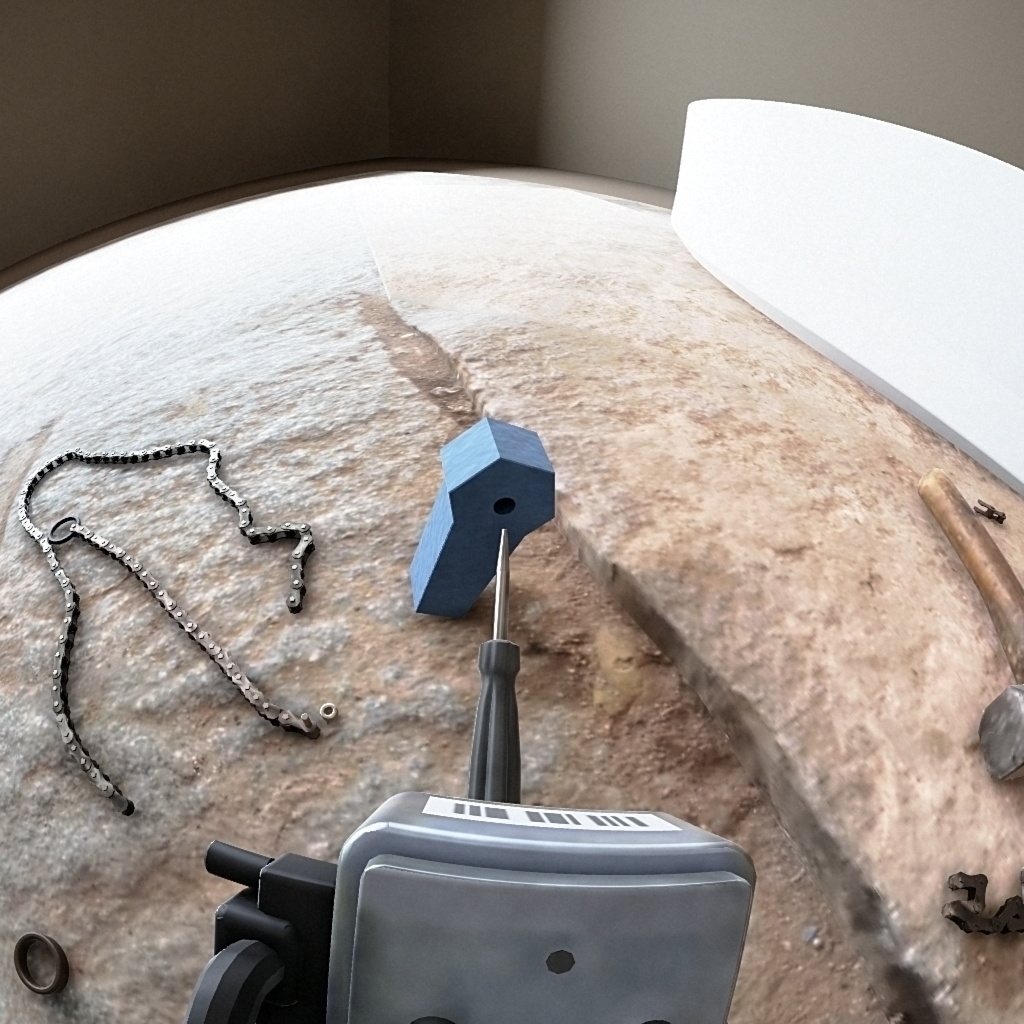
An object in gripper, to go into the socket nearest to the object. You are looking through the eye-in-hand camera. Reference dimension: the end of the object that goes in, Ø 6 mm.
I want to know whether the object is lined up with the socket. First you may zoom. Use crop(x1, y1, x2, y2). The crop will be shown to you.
crop(440, 460, 580, 600)
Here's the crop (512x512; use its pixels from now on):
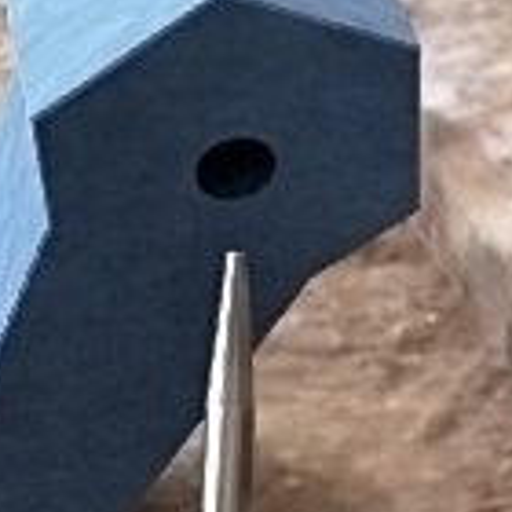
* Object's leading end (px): (236,255)
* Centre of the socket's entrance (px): (235,169)
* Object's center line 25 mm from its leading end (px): (228,449)
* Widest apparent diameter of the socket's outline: 82 px
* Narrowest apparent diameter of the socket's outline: 59 px
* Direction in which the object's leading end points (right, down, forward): [0.03, -0.87, 0.49]
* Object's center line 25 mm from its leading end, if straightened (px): (283,410)
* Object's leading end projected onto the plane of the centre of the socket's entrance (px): (214,181)
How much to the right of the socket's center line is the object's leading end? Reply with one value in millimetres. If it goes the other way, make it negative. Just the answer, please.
-3
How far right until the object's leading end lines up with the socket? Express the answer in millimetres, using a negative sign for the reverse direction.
3
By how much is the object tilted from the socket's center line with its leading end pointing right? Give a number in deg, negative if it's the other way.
17
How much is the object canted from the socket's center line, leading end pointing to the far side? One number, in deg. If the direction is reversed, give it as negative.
-15
